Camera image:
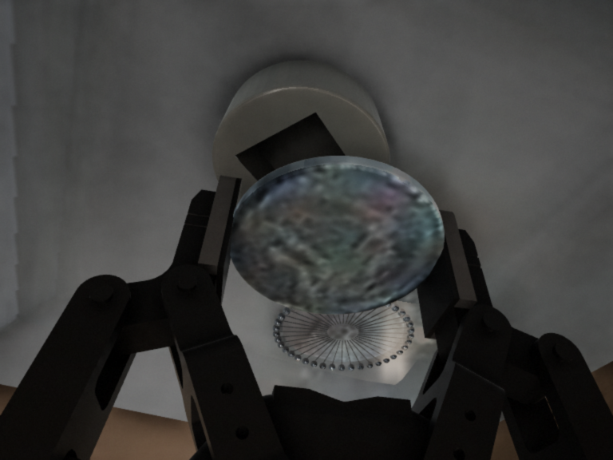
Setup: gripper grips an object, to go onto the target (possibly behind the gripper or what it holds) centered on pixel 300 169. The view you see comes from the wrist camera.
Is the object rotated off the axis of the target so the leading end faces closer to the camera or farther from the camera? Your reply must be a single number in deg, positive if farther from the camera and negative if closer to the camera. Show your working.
If it were straight, the object would be seen about 46° from end-on
It's seen about 46° from end-on
Its rear end leans 46 - 46 = 0°
Answer: 0
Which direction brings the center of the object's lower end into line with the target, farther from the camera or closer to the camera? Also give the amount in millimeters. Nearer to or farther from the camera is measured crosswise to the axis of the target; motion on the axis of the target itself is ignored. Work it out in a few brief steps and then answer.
Leading end at (334, 241), target at (300, 169)
Gap along the axis ≈ 27.2 mm
Pushed straight on, it lands at (334, 184)
Its miss has a component of 14.8 px farther from the camera
Scale that way ≈ 2.28 px/mm
Offset = 14.8 / 2.28 = 6.5 mm
Answer: 6.5 mm closer
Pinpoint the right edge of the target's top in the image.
(390, 171)
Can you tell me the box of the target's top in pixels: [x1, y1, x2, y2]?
[211, 86, 391, 231]
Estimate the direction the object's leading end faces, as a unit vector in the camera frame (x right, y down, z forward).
[0.02, -0.70, 0.72]
